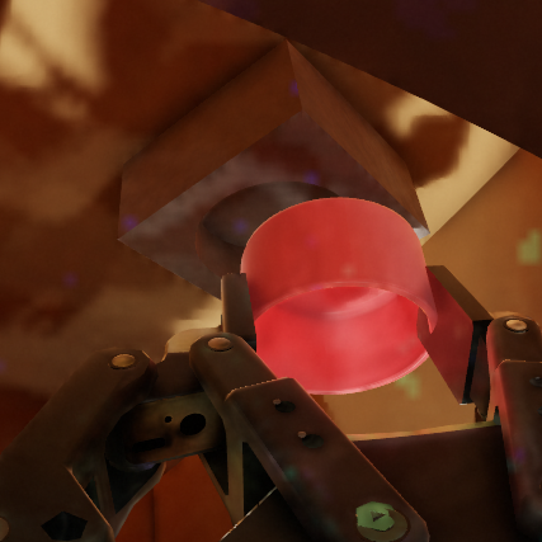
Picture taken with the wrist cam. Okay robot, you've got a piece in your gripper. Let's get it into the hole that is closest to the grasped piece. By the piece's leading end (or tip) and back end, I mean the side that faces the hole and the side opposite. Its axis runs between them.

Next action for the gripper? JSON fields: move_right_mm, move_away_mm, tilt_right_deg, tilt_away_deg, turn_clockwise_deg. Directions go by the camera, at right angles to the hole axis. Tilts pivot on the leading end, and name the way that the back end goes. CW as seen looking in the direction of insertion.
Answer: {"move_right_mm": -15.9, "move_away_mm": 17.2, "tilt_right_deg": 5, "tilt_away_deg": 4, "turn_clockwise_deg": 0}
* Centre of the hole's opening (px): (276,239)
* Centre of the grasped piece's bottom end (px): (331,257)
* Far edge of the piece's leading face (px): (337,308)
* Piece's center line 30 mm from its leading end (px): (339,342)
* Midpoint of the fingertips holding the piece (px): (333,299)
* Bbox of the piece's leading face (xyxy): [245, 194, 416, 309]
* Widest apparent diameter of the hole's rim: 163 px
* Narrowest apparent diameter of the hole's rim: 104 px
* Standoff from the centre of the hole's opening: 24.5 mm
